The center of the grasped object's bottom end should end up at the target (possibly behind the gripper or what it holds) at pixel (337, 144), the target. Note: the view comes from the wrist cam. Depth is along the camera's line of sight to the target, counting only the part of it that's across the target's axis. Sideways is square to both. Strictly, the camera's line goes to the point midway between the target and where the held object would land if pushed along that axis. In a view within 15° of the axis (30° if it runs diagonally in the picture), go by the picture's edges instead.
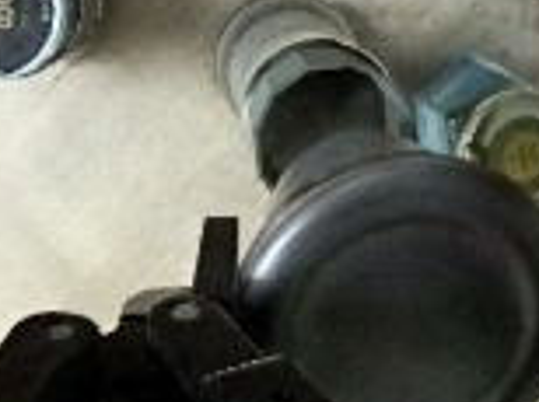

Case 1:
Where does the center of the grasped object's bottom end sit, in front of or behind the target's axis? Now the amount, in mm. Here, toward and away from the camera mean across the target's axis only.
18.4 mm behind
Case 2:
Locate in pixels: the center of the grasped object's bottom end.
(363, 224)
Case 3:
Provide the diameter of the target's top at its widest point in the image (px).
168
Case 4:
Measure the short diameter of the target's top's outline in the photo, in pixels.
160
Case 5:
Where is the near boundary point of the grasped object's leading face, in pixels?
(316, 141)
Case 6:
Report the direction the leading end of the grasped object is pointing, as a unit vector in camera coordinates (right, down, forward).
[-0.01, -0.30, 0.96]
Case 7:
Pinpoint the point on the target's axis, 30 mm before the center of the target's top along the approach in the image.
(356, 175)
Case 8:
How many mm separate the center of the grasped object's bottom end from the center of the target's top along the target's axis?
Unclear from this far: probably 0 to 14 mm. A closer look would help.
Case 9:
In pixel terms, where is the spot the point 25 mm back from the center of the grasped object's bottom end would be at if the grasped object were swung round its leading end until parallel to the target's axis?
(382, 260)
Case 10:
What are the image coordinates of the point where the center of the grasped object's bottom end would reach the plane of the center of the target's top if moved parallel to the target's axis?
(357, 212)
